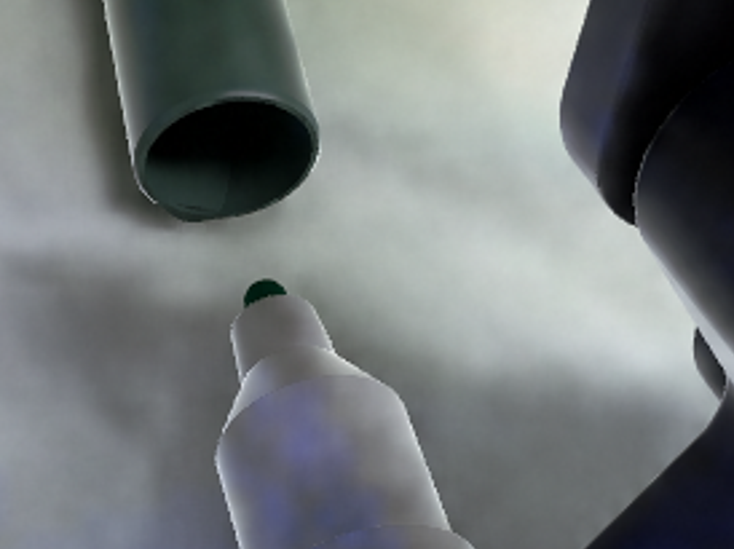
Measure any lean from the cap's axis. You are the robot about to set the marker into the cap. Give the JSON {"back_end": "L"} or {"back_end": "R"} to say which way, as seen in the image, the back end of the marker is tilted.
{"back_end": "R"}
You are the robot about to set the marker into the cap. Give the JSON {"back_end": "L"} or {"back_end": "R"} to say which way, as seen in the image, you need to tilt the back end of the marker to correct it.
{"back_end": "L"}
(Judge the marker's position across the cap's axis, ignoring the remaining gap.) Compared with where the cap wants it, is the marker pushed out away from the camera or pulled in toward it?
Pulled in
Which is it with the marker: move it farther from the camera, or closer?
Move it farther from the camera, 3 mm.
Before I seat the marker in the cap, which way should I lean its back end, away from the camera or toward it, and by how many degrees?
Away from the camera, by 4 degrees.
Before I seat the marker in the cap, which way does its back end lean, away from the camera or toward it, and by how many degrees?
Toward the camera, by 4 degrees.
